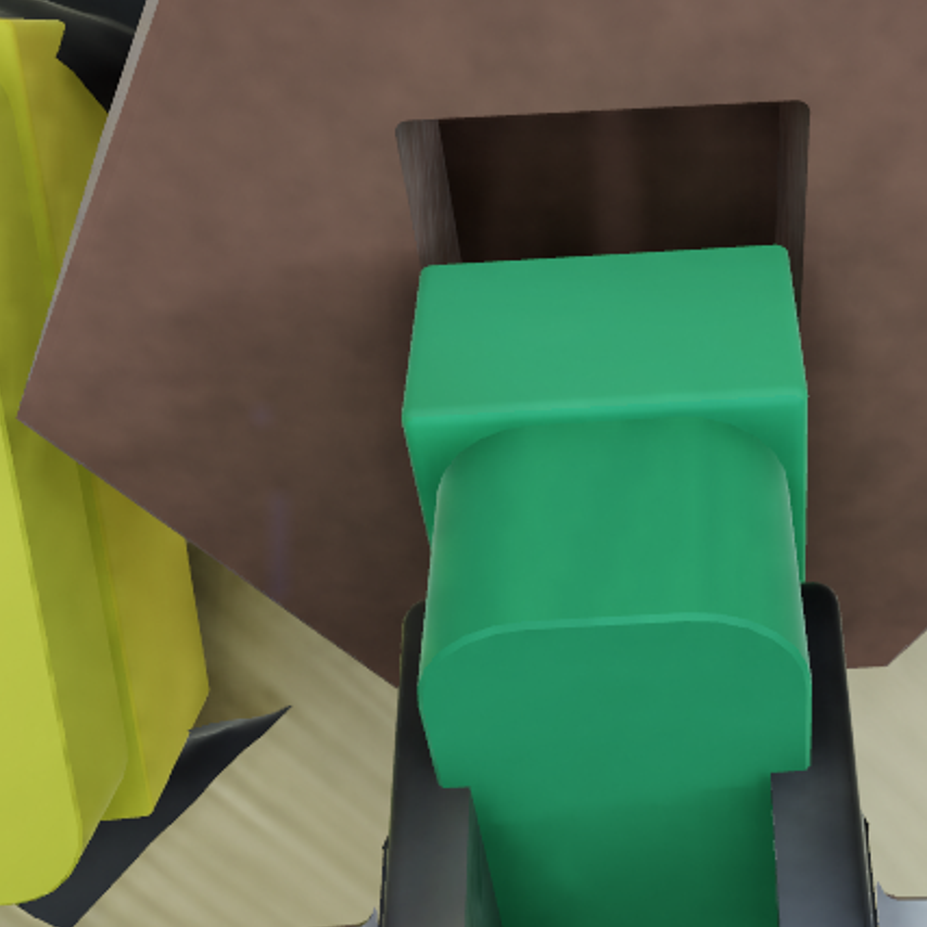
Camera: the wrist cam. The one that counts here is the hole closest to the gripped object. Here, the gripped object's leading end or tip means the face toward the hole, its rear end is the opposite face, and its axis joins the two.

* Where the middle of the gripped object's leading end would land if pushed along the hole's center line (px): (626, 470)
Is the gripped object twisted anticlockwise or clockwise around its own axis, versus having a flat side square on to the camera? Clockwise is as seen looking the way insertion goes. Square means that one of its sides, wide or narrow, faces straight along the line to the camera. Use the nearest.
Anticlockwise
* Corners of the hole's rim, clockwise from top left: (392, 121), (810, 99), (788, 588), (485, 603)
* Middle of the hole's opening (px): (622, 392)
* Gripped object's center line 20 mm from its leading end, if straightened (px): (633, 689)
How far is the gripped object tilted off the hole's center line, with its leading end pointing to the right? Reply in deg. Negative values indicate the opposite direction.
+1
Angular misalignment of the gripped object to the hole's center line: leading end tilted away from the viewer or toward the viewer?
Away
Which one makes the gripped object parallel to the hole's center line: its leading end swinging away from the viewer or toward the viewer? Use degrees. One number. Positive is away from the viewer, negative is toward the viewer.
-5
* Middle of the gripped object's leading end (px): (627, 515)
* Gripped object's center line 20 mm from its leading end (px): (630, 677)
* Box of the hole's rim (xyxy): [392, 99, 810, 603]
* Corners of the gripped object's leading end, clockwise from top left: (418, 266), (788, 244), (786, 705), (506, 720)
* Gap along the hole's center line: 5.8 mm
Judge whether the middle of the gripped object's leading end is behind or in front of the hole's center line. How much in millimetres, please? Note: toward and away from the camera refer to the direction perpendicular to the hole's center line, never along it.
11.3 mm behind
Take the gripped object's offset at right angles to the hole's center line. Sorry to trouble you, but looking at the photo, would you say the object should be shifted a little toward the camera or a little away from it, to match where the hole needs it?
toward
